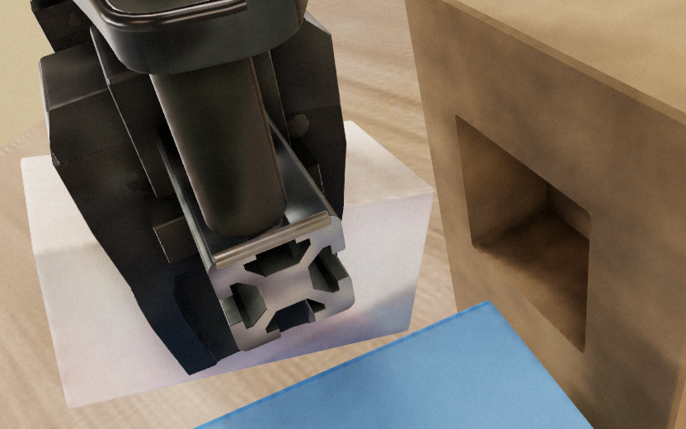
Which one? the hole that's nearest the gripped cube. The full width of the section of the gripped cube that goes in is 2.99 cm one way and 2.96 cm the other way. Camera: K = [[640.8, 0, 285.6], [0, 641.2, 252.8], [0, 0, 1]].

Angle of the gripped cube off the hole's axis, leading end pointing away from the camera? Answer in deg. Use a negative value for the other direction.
+16
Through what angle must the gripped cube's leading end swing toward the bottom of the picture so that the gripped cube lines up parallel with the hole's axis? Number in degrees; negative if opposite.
-14
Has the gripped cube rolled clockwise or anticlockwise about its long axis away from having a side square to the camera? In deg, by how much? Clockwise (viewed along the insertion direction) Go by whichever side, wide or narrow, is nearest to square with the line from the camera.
clockwise, 35°
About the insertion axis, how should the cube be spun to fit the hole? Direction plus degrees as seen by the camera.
CW 2°
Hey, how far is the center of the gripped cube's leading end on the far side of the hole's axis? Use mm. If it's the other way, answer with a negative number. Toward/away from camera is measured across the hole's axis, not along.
+8.0
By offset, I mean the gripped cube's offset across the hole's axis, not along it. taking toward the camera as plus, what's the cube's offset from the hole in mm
-8.0 mm
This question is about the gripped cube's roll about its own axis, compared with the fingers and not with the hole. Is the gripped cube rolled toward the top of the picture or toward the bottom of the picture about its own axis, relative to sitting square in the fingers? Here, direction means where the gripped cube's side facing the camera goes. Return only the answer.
up
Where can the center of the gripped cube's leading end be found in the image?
(380, 222)
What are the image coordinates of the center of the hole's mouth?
(518, 232)
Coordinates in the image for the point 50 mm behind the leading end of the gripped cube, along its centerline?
(106, 274)
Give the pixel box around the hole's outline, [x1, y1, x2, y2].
[454, 113, 590, 356]
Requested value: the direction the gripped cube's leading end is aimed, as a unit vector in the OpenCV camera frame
[0.93, -0.18, 0.33]
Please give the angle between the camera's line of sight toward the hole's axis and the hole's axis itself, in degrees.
67°
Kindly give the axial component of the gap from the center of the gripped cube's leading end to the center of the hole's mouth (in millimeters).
19.1 mm
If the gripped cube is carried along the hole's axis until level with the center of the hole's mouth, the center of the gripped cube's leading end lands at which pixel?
(468, 178)
